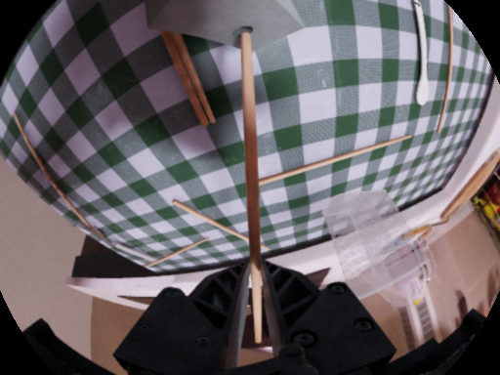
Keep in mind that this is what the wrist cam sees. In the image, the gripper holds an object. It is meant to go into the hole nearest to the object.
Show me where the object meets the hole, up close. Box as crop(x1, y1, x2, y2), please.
crop(180, 0, 280, 100)
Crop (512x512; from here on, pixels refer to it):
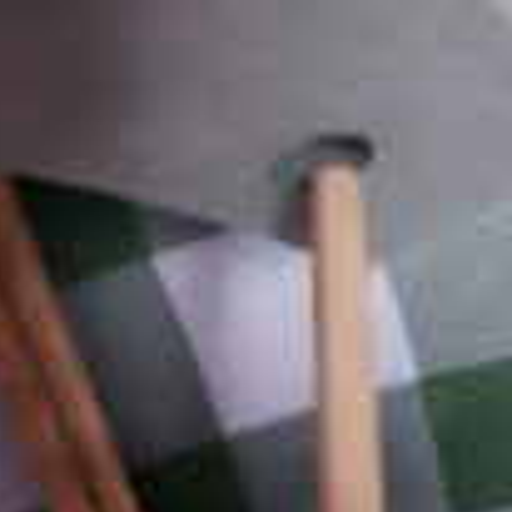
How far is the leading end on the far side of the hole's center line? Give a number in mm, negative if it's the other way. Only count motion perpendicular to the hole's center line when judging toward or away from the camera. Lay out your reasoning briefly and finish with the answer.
Leading end at (334, 171), hole at (320, 163)
Gap along the axis ≈ 2.5 mm
Pushed straight in, it lands at (327, 151)
Its miss has a component of 10.0 px towards the camera
Scale that way ≈ 5.6 px/mm
Offset = 10.0 / 5.6 = 1.8 mm
Answer: -1.8
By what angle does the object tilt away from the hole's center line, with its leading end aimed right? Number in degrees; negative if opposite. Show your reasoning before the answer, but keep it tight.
Leading end at (334, 171)
30 mm back along its center line: (350, 489)
If it were straight, that would be at (438, 470)
The difference has a component of 90.8 px left
At about 12.19 px/mm, that's 90.8 / 12.19 = 7.4 mm
Its rear end leans asin(7.4 / 30) = 14° that way, so its leading end points right
Answer: +14
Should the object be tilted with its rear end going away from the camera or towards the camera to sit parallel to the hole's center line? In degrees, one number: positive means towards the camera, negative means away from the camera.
+4
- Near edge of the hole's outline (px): (310, 138)
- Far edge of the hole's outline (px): (330, 187)
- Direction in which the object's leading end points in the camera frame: [-0.04, -0.93, -0.35]
